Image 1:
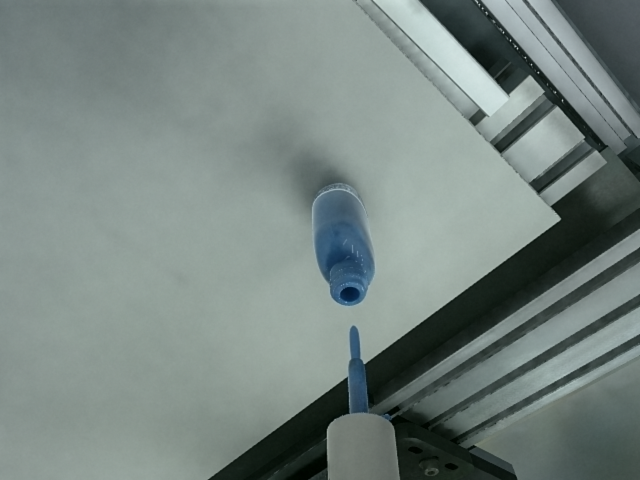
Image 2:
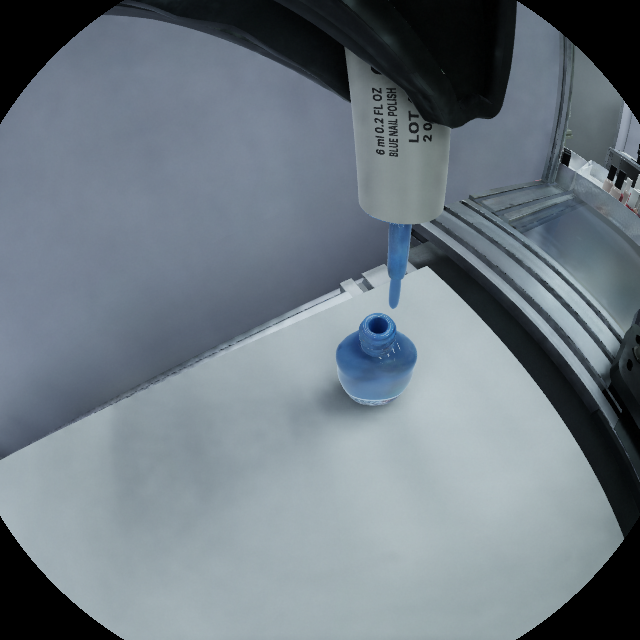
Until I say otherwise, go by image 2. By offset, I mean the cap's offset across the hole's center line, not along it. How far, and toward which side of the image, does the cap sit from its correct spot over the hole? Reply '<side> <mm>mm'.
right 4.2mm
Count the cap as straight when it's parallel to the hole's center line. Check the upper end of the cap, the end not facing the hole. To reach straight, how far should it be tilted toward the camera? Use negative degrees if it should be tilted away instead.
-2°
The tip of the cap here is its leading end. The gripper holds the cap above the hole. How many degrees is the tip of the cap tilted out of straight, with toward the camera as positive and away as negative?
-2°
